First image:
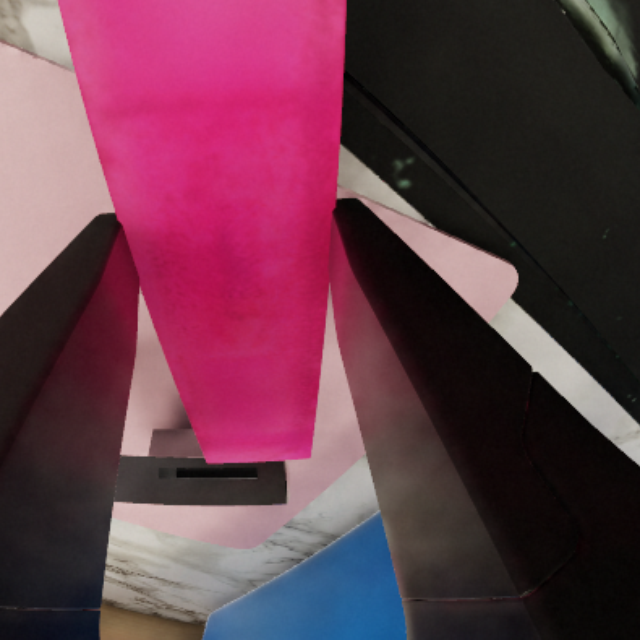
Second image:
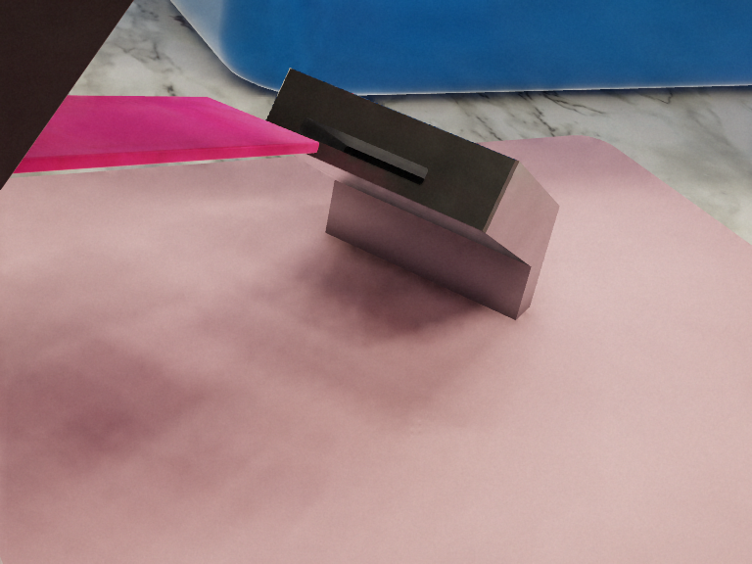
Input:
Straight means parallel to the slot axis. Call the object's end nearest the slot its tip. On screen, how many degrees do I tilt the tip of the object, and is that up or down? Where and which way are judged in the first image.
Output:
18°, up
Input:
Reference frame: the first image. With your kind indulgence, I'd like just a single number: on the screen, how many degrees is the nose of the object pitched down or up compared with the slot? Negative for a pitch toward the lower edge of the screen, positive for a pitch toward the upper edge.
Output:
-18°
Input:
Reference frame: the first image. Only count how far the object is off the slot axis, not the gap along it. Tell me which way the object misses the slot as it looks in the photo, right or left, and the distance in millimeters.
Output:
Right, 16.2 millimeters
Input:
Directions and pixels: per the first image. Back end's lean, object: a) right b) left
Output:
a
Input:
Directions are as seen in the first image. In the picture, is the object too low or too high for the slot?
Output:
It's too high in the picture.
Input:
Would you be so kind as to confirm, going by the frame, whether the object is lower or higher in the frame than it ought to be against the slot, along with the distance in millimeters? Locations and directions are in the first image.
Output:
Higher, 4.7 mm
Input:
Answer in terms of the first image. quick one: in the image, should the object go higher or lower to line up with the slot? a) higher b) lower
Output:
b
